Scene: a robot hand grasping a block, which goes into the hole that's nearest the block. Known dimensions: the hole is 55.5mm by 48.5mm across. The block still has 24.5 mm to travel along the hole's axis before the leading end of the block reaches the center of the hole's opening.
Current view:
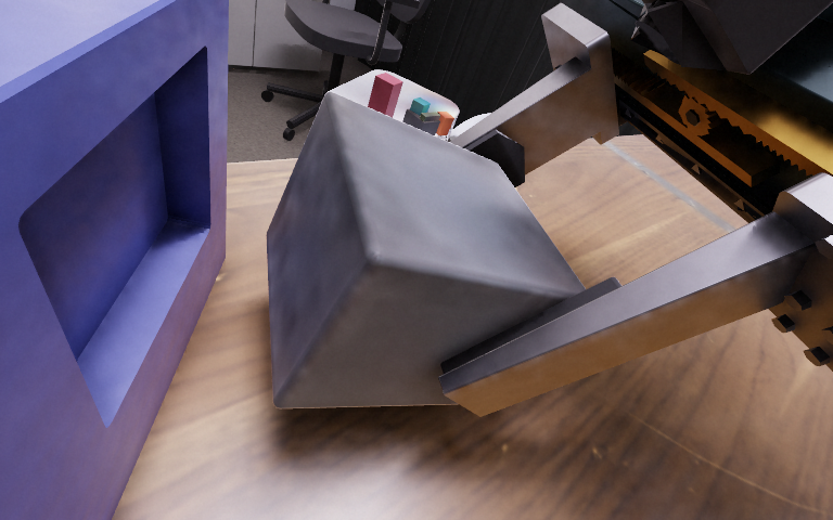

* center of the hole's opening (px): [160, 226]
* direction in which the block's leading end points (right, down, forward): [-0.82, -0.18, -0.54]
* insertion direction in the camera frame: [-0.95, -0.20, -0.25]
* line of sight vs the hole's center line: 71.7°
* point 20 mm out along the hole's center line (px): [272, 248]
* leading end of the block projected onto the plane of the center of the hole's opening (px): [177, 215]

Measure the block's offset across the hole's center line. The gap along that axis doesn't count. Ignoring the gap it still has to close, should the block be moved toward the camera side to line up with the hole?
Yes

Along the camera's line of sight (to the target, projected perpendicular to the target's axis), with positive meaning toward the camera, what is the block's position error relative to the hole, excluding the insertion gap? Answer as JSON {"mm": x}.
{"mm": -8.0}

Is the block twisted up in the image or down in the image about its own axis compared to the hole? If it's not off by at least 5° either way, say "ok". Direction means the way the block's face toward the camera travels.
ok

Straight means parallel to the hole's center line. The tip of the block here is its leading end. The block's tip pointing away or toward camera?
toward
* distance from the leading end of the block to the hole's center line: 0.85 cm
